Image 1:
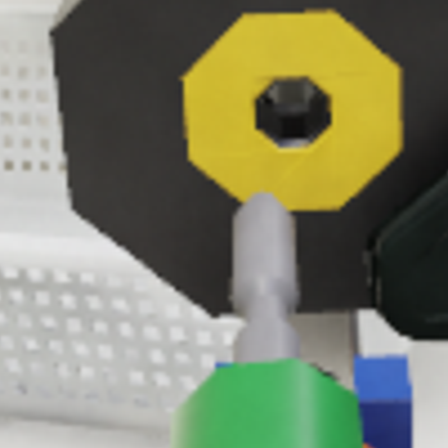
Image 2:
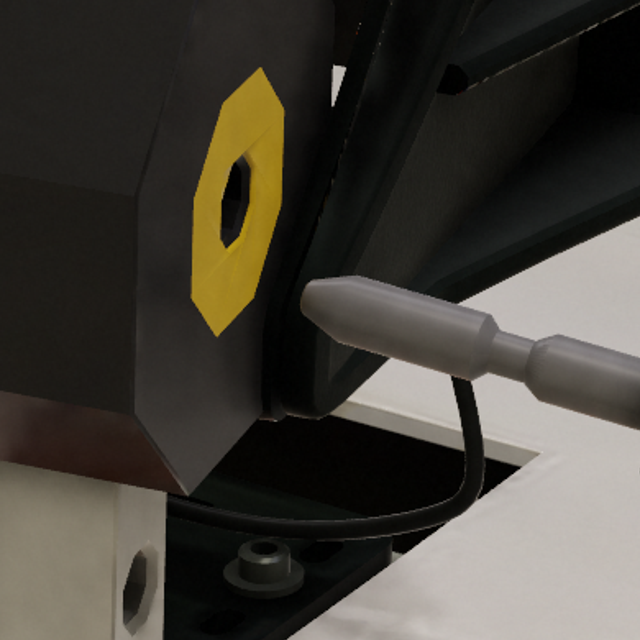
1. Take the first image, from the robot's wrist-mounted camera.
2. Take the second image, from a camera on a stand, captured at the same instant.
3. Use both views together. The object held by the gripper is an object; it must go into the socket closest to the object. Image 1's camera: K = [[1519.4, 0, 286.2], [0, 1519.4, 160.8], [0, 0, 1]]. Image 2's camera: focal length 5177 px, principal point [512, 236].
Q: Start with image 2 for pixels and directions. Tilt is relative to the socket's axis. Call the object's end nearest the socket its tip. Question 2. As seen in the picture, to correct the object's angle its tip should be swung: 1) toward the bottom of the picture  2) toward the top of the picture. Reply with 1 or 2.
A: 1

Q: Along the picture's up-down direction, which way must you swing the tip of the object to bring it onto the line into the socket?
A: Downward

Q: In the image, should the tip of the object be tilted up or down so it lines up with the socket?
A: down

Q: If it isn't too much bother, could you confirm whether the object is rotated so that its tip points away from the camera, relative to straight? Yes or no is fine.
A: No

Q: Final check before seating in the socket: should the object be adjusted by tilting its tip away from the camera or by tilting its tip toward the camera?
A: It should be adjusted by tilting its tip 3° away from the camera.

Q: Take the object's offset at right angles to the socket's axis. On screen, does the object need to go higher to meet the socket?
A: Yes
